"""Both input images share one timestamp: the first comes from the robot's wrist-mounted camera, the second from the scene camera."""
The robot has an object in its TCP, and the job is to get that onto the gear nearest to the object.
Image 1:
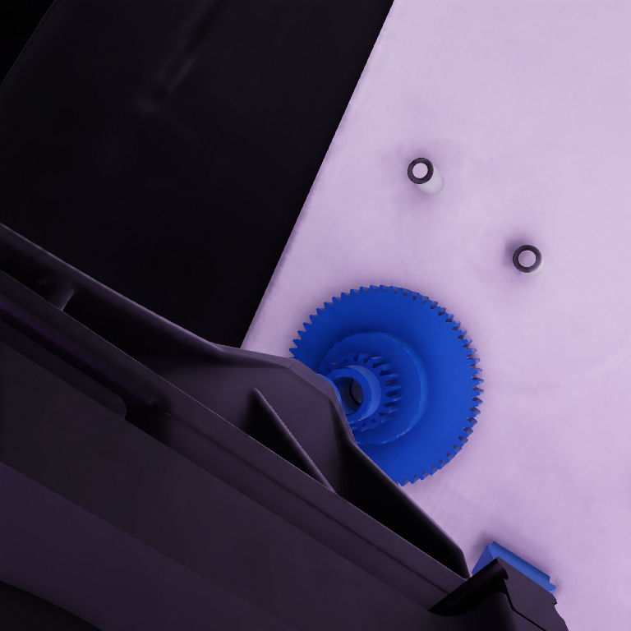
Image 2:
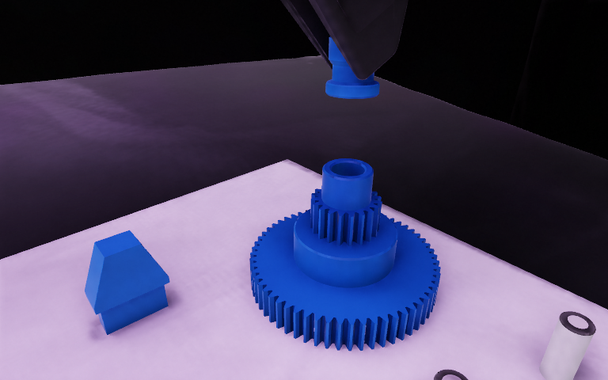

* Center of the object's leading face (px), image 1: [314, 403]
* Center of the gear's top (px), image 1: [343, 395]
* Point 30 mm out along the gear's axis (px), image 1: [302, 405]
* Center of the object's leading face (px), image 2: [352, 94]
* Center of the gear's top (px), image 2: [348, 168]
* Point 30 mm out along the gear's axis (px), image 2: [354, 65]
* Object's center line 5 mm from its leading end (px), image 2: [353, 75]
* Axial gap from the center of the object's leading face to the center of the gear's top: 22 mm
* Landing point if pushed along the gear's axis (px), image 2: [347, 168]
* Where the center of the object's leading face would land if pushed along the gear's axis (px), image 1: [343, 396]

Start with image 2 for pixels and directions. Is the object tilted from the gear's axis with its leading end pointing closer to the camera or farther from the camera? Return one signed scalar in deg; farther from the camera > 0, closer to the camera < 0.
-5.5

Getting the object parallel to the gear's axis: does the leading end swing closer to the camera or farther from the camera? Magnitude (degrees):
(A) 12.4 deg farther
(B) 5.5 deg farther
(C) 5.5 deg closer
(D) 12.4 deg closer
B

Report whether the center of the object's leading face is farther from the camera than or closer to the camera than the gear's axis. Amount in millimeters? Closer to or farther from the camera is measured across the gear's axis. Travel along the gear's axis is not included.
0 mm

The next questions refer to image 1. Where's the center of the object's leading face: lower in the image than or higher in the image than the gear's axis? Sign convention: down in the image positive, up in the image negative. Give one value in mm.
0
